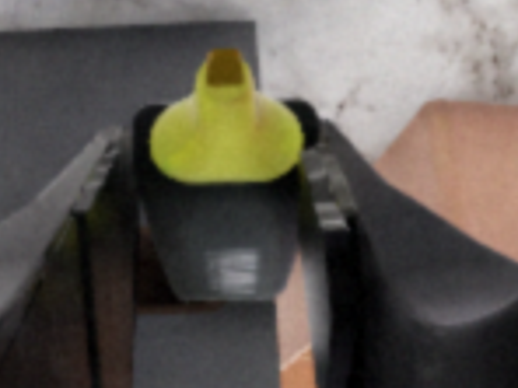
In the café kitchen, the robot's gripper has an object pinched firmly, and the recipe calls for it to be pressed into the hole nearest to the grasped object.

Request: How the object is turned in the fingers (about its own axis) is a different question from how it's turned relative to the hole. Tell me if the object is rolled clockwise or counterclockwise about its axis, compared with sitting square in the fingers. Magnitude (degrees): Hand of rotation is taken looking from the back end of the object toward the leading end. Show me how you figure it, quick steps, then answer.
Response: Across its leading end, its midline runs from [174, 277] to [283, 273]
Square in the fingers, that would run from [174, 277] to [283, 273]
So it's rolled about 0°
=> 0°

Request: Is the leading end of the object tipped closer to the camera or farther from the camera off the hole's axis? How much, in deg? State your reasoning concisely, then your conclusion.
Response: Leading end at [229, 275]
50 mm back along its center line: [227, 197]
If it were straight, that would be at [226, 182]
The difference has a component of 14.8 px closer to the camera
At about 5.36 px/mm, that's 14.8 / 5.36 = 2.8 mm
Its back end leans asin(2.8 / 50) = 3° that way, so its leading end points farther from the camera
=> Farther, 3°

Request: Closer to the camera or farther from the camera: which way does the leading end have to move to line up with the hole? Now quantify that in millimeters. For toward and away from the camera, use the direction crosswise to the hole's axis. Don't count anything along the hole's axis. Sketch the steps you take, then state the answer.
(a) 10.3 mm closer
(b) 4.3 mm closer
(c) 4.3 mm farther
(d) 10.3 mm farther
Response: Leading end at [229, 275], hole at [145, 269]
Gap along the axis ≈ 0.3 mm
Pushed straight in, it lands at [229, 275]
Its miss has a component of 18.3 px closer to the camera
Scale that way ≈ 4.23 px/mm
Offset = 18.3 / 4.23 = 4.3 mm
=> c

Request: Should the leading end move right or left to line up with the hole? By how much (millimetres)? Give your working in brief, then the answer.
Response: Leading end at [229, 275], hole at [145, 269]
Gap along the axis ≈ 0.3 mm
Pushed straight in, it lands at [229, 275]
Its miss has a component of 81.5 px right
Scale that way ≈ 4.5 px/mm
Offset = 81.5 / 4.5 = 18.1 mm
=> Left, 18.1 mm

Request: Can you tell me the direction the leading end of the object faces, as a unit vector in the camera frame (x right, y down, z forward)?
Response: [-0.01, 0.46, 0.89]
